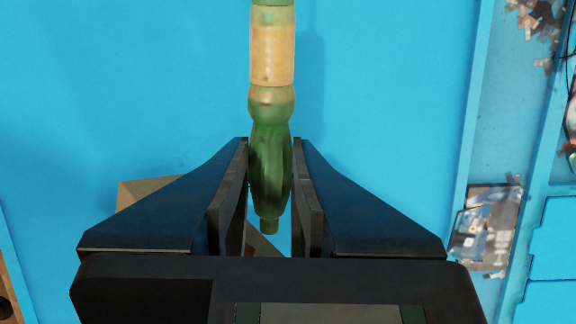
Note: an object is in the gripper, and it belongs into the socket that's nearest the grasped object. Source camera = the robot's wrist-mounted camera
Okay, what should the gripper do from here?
Tilt the object's tail end 13° right, pivoting on its leading end. Move the object 10 mm left and 1 mm to the near side. Then guide it straight in.
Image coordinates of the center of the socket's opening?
x=234, y=252
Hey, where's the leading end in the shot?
x=269, y=230
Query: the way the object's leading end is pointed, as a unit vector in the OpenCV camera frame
[-0.03, 0.92, 0.40]
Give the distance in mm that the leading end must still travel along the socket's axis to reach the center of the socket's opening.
12 mm
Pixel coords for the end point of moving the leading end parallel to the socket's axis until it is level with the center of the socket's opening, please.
x=261, y=257
